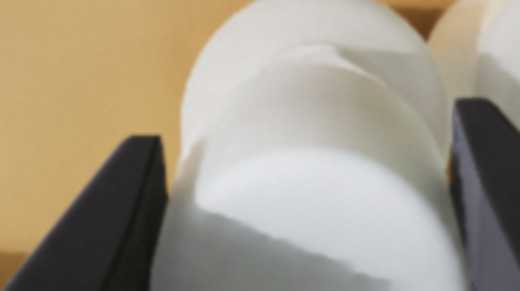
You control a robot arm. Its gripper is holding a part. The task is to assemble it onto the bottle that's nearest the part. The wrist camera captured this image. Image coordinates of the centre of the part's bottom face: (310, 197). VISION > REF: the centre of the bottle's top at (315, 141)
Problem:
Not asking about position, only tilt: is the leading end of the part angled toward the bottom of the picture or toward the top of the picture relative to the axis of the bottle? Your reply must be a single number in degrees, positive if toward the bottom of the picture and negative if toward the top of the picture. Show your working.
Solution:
Leading end at (310, 197)
10 mm back along its center line: (310, 243)
If it were straight, that would be at (309, 211)
The difference has a component of 31.8 px toward the bottom of the picture
At about 12.5 px/mm, that's 31.8 / 12.5 = 2.5 mm
Its back end leans asin(2.5 / 10) = 14° that way, so its leading end points toward the top of the picture
Answer: -14
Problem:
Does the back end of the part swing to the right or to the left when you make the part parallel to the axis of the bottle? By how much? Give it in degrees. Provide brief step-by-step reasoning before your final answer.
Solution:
Leading end at (310, 197)
10 mm back along its center line: (310, 243)
If it were straight, that would be at (309, 211)
The difference has a component of 0.7 px to the right
At about 11.87 px/mm, that's 0.7 / 11.87 = 0.1 mm
Its back end leans asin(0.1 / 10) = 1° that way, so its leading end points to the left
Answer: 1 degree left
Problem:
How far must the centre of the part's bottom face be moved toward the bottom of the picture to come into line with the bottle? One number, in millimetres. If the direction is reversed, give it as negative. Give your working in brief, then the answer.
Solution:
Leading end at (310, 197), bottle at (315, 141)
Gap along the axis ≈ 25.5 mm
Pushed straight on, it lands at (312, 169)
Its miss has a component of 27.8 px toward the bottom of the picture
Scale that way ≈ 9.38 px/mm
Offset = 27.8 / 9.38 = 3.0 mm
Answer: -3.0
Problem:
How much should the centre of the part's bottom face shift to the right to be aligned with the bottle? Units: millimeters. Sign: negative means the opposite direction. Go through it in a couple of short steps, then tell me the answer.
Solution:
Leading end at (310, 197), bottle at (315, 141)
Gap along the axis ≈ 25.5 mm
Pushed straight on, it lands at (312, 169)
Its miss has a component of 2.8 px to the left
Scale that way ≈ 9.01 px/mm
Offset = 2.8 / 9.01 = 0.3 mm
Answer: 0.3
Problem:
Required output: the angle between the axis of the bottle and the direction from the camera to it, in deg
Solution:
4
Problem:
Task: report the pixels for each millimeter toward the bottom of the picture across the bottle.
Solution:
9.3
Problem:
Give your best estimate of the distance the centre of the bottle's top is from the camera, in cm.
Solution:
15.2 cm
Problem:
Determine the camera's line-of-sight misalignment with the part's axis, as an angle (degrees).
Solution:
21
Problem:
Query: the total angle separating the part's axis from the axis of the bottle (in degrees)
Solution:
15
